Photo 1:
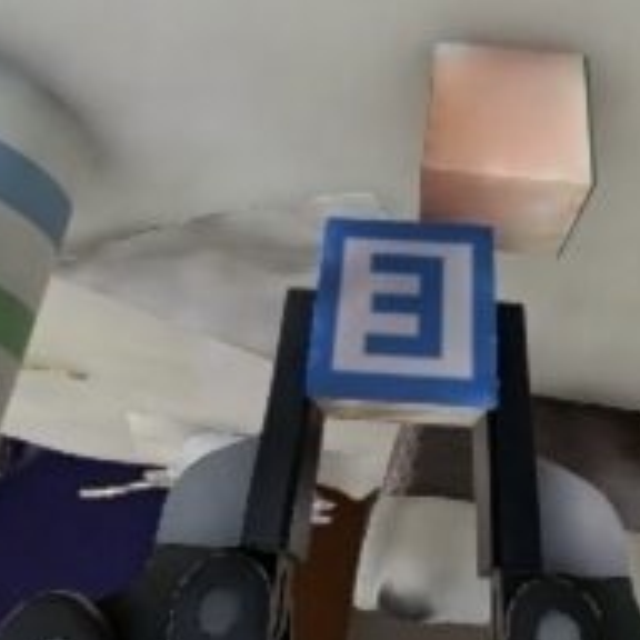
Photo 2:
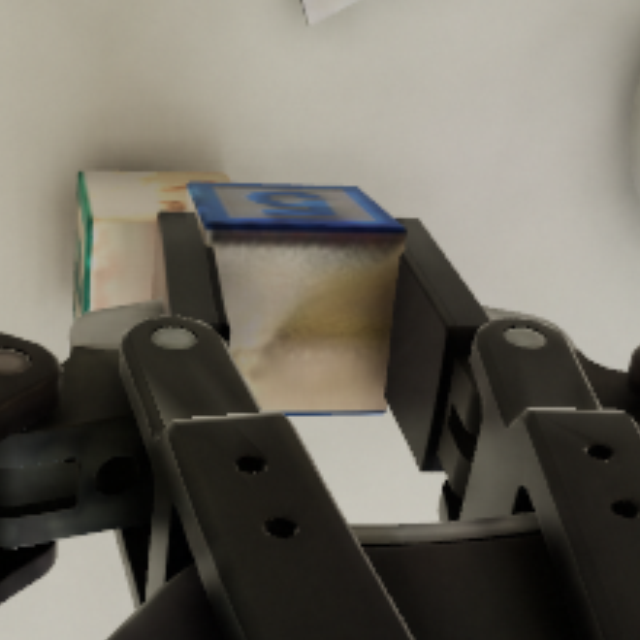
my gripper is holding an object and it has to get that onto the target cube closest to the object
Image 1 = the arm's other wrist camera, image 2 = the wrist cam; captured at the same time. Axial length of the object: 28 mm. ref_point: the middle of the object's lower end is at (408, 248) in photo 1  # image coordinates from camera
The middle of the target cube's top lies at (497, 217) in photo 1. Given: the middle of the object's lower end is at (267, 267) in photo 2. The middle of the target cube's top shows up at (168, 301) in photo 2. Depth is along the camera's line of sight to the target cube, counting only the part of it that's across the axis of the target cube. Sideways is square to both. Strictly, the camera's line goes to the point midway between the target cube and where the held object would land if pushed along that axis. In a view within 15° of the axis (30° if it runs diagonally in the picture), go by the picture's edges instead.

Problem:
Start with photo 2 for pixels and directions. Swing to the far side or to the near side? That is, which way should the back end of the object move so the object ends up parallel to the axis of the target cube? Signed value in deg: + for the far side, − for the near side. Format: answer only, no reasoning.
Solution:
+7

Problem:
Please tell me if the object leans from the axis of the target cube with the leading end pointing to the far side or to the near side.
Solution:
far side

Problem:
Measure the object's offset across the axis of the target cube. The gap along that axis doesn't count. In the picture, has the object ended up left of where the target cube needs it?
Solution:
No

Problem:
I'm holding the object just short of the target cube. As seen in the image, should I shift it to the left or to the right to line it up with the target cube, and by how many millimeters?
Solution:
To the left, 17.2 mm
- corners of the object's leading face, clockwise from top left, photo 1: (325, 215), (494, 224), (477, 276), (339, 268)
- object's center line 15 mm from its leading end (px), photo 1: (404, 330)
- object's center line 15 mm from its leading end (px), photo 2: (283, 295)
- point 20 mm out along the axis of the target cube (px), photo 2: (186, 353)
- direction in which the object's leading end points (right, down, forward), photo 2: [-0.04, -0.15, 0.99]
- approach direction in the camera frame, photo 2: [-0.09, -0.25, 0.96]
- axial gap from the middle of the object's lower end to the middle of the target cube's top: 4.3 mm
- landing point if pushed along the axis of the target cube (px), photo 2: (262, 258)
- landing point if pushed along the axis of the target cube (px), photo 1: (411, 228)

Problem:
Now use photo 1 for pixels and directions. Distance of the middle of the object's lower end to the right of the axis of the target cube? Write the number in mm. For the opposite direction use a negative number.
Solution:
-15.6

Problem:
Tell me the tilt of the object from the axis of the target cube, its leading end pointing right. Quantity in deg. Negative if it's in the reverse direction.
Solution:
-3

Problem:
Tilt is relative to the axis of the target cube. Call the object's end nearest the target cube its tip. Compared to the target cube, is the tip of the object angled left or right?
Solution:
Left.
